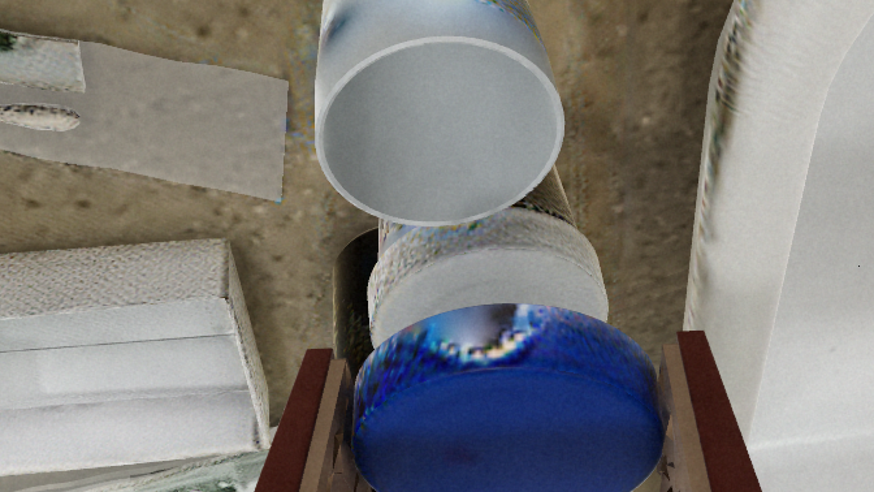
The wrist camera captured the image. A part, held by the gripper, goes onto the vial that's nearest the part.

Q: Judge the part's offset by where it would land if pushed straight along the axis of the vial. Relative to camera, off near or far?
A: Far
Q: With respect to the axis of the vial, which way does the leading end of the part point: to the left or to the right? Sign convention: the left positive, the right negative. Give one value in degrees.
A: -6
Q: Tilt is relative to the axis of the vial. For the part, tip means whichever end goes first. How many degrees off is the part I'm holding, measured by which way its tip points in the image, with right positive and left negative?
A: 6°
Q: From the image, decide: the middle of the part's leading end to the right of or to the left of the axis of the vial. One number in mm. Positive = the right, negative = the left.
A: 3.7
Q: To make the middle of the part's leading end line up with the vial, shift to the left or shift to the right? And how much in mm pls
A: Left, 3.7 mm
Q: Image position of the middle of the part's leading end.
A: (505, 395)
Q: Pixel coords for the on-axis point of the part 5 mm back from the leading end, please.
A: (507, 427)
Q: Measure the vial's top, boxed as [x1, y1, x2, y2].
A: [316, 39, 565, 227]
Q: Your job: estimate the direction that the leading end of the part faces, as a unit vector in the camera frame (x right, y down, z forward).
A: [-0.01, -0.74, 0.67]
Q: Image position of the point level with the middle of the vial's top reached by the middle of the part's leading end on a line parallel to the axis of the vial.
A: (476, 211)
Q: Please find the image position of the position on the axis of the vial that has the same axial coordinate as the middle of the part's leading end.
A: (466, 329)
